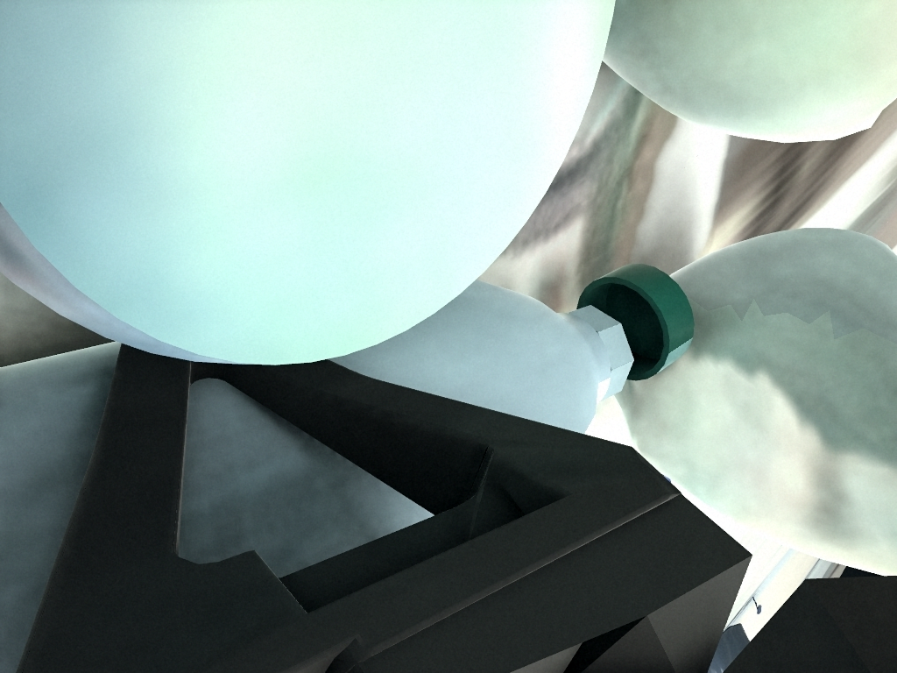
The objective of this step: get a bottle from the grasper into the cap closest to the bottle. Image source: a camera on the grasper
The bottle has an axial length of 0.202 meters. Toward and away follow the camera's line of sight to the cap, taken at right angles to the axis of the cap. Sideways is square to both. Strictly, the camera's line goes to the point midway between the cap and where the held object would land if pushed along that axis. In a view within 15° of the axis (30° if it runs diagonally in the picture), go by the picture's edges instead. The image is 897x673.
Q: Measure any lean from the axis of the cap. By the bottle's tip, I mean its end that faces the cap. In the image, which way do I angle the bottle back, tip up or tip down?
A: Tip up

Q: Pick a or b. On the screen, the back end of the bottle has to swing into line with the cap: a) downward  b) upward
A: a

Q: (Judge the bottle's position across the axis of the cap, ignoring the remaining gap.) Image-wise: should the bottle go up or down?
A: Up

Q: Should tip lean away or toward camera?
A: toward

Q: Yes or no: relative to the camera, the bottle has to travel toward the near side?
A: Yes

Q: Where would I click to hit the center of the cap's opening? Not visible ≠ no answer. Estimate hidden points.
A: [620, 329]

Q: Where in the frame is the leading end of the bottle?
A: [591, 351]

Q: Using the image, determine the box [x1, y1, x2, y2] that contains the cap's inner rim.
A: [580, 283, 663, 374]

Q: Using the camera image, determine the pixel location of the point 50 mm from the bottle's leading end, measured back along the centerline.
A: [474, 400]

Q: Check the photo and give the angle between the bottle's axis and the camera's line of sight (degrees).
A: 39°

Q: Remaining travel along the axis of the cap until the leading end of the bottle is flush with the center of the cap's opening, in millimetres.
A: 11.9 mm

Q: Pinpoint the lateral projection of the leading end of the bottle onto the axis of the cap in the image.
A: [596, 344]

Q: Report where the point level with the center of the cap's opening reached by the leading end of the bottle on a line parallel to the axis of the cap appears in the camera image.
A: [616, 337]

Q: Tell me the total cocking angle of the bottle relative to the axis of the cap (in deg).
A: 9°
